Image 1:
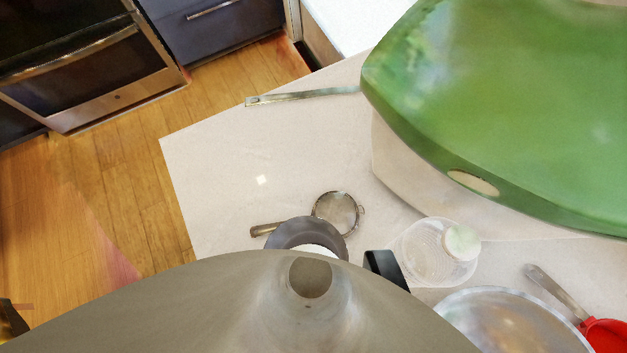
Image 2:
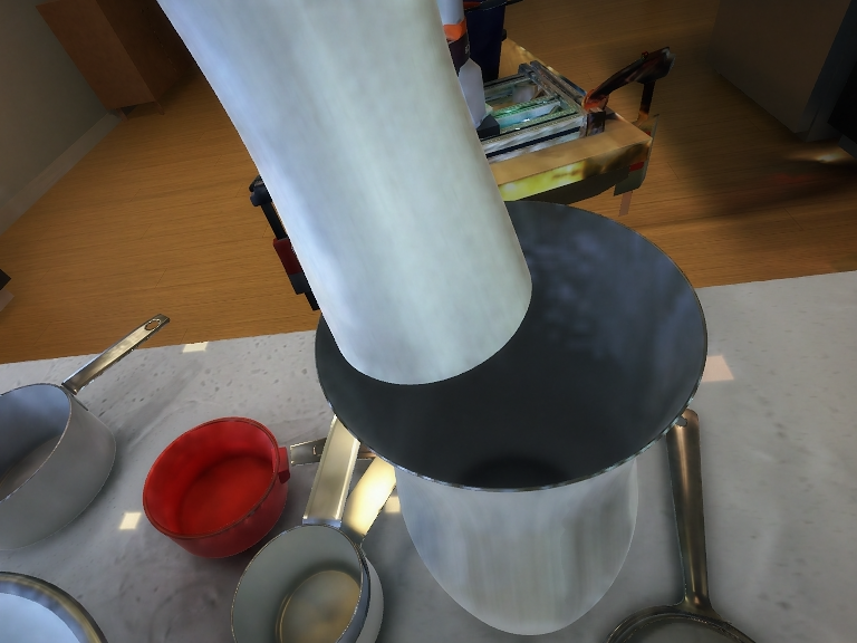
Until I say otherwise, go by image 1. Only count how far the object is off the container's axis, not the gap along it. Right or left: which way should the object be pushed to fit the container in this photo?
It should be pushed to the left.
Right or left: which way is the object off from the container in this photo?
It's off to the right.
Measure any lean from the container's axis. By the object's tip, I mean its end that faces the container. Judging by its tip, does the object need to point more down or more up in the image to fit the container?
down
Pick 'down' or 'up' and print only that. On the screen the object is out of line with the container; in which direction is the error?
down
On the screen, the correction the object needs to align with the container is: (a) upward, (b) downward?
(a) upward
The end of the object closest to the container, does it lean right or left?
It leans left.
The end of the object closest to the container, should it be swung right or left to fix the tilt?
It should be swung right.
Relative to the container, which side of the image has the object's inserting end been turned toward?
Left
